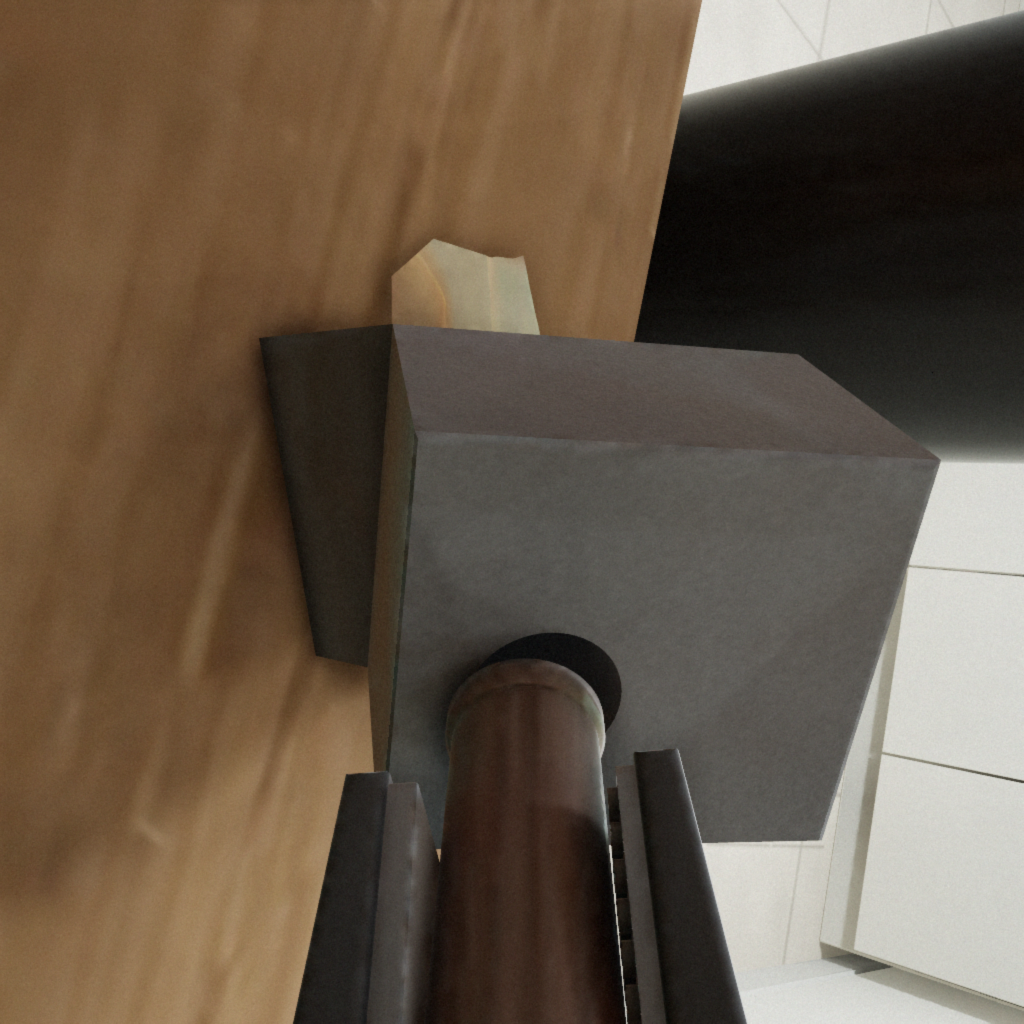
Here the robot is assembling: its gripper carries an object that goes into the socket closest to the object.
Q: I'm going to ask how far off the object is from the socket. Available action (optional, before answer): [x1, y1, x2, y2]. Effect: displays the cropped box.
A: [150, 414, 760, 1024]
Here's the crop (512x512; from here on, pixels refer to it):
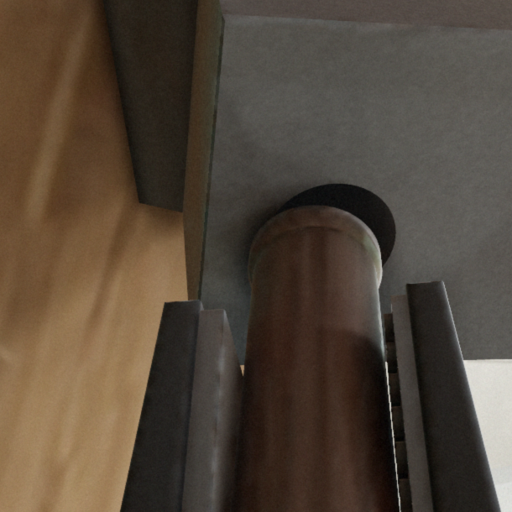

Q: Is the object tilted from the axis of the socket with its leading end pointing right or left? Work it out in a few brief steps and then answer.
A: Leading end at (314, 257)
30 mm back along its center line: (314, 405)
If it were straight, that would be at (354, 399)
The difference has a component of 39.4 px left
At about 7.82 px/mm, that's 39.4 / 7.82 = 5.0 mm
Its back end leans asin(5.0 / 30) = 10° that way, so its leading end points right
Answer: Right

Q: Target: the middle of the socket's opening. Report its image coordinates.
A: (330, 240)

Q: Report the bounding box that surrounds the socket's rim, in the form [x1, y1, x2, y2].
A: [263, 183, 395, 294]

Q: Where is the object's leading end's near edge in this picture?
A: (299, 204)

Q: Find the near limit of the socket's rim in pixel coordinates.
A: (314, 186)

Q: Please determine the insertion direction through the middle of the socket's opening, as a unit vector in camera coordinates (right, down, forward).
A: [-0.16, -0.43, 0.89]

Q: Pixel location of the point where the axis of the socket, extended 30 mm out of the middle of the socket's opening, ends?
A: (372, 375)

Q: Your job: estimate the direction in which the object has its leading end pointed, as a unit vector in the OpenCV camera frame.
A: [0.01, -0.45, 0.89]

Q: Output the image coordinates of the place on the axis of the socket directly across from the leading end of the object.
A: (334, 252)

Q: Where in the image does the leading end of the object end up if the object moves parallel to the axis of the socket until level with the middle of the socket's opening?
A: (311, 245)

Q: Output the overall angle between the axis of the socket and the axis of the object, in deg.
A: 10
